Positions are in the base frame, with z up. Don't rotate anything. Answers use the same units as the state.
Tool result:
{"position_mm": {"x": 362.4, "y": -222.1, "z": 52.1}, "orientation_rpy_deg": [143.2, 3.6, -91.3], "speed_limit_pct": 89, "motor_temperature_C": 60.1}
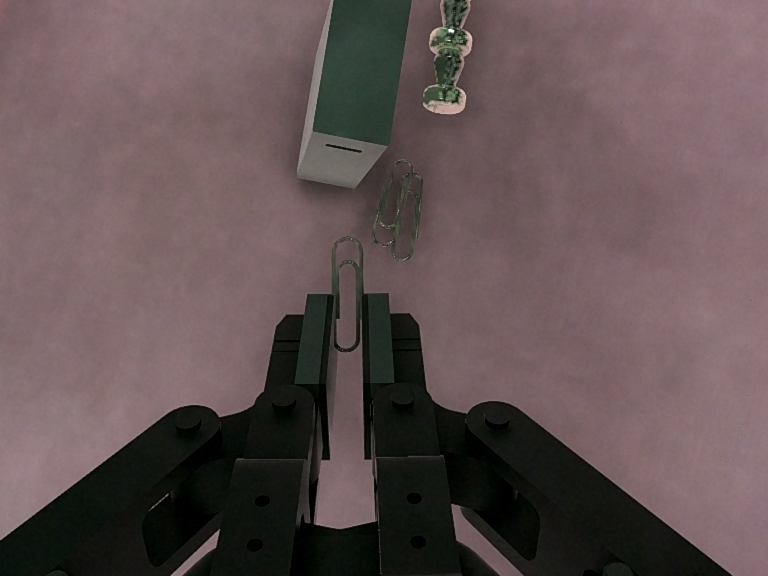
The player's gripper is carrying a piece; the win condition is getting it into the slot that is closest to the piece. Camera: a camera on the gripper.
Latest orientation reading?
[143.2, 3.6, -91.3]
